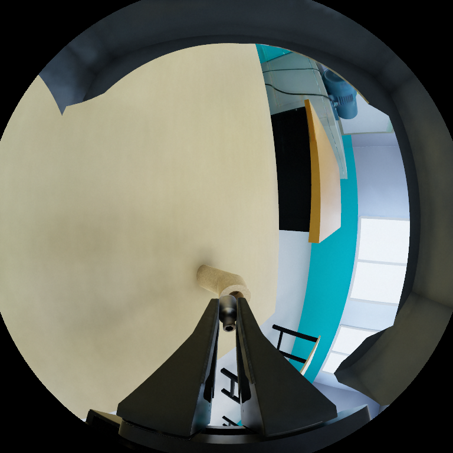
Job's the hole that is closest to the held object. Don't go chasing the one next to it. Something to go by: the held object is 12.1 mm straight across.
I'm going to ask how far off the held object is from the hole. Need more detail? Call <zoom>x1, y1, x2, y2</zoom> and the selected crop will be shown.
<zoom>170, 240, 270, 340</zoom>
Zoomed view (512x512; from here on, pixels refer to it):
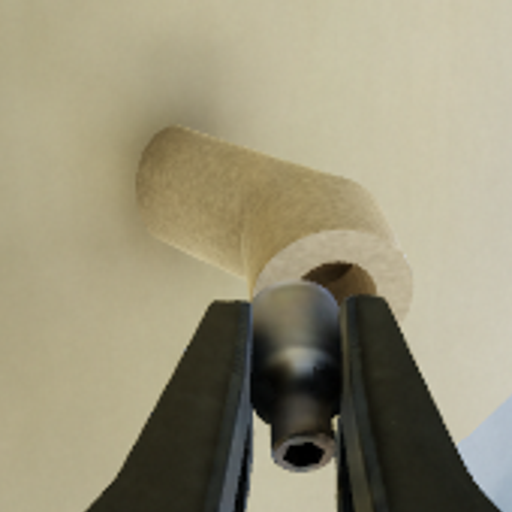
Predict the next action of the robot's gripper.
Tilt the held object's tail end 5° to the right and 6° nearer to the camera, pivoting on its leading end. Shift the held object 5.9 mm to the right and 9.9 mm further from the camera. Then push it straight in.
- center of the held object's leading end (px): (291, 312)
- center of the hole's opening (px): (333, 299)
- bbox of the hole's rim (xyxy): [289, 261, 377, 335]
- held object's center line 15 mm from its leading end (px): (299, 398)
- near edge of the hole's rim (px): (324, 263)
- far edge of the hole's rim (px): (342, 333)
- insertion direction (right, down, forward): [-0.12, -0.17, 0.98]
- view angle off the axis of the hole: 36°
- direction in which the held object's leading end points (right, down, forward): [-0.05, -0.28, 0.96]
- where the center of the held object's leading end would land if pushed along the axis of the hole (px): (279, 255)
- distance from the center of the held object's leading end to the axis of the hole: 11.5 mm
